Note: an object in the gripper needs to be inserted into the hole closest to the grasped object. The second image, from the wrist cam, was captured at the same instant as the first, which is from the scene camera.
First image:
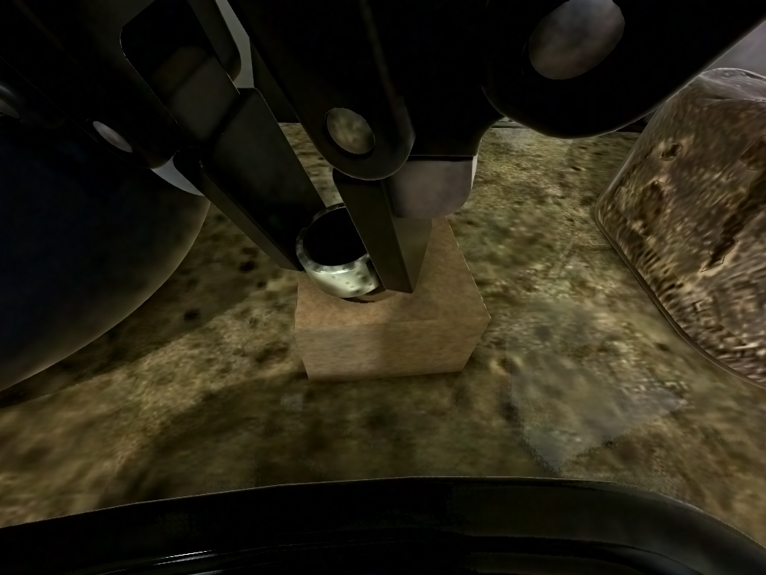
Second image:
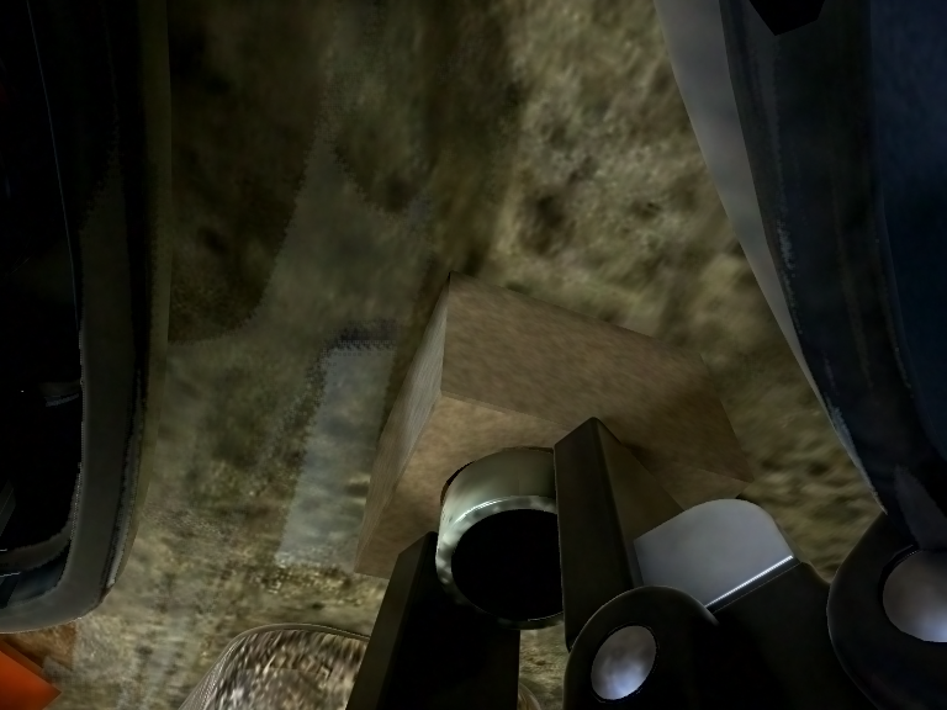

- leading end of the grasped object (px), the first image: (352, 261)
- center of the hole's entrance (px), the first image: (364, 269)
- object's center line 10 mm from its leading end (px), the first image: (341, 236)
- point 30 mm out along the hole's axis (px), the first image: (364, 169)
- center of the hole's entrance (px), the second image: (517, 502)
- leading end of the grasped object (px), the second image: (520, 514)
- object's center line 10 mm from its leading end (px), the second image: (523, 563)
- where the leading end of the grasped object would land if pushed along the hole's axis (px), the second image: (519, 489)
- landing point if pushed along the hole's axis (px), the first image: (353, 272)
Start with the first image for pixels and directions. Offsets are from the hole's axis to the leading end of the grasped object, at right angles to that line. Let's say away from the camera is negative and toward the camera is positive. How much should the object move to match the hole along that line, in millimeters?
-1.1 mm
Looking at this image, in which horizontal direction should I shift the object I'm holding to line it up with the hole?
To the right.
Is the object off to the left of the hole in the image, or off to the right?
It's off to the left.
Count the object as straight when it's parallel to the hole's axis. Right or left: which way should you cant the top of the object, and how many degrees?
Right, 14 degrees
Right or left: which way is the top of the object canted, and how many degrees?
Left, 14 degrees
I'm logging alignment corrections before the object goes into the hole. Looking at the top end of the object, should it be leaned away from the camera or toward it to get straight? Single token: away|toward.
away
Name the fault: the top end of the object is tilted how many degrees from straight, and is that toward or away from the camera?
7 degrees toward the camera
